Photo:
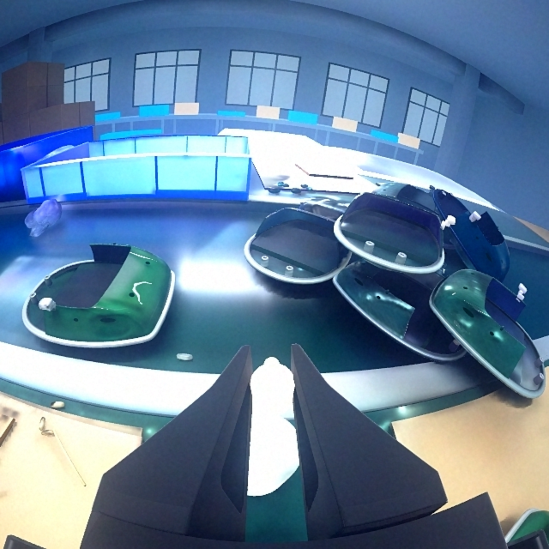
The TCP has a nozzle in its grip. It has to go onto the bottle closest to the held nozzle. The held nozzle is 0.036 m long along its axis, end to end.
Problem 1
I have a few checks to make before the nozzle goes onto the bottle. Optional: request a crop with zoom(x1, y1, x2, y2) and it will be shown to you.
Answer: zoom(220, 320, 400, 500)
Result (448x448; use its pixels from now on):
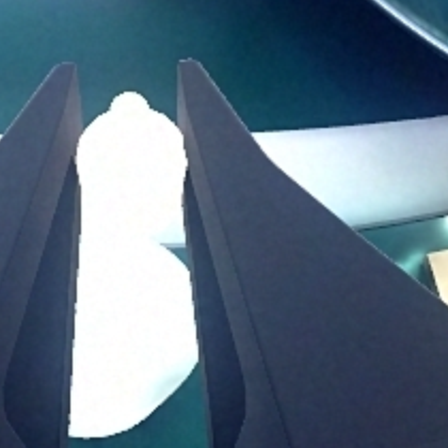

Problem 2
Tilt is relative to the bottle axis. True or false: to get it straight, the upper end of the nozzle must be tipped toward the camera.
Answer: False

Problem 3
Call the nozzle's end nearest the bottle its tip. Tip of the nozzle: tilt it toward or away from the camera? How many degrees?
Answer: Toward, 13°

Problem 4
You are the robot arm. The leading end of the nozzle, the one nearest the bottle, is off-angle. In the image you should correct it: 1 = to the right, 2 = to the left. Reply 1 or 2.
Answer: 2

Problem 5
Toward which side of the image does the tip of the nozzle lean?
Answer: Right

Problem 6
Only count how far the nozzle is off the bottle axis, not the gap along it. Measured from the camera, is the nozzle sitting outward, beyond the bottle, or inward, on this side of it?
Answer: Outward
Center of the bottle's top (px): [113, 274]
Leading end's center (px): [133, 191]
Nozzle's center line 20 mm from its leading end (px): [127, 149]
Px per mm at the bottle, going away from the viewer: 4.8
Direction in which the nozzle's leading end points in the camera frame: [0.03, 0.69, 0.72]
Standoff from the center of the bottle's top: 0.0183 m
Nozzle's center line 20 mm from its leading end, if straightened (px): [148, 126]
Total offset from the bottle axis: 0.0085 m
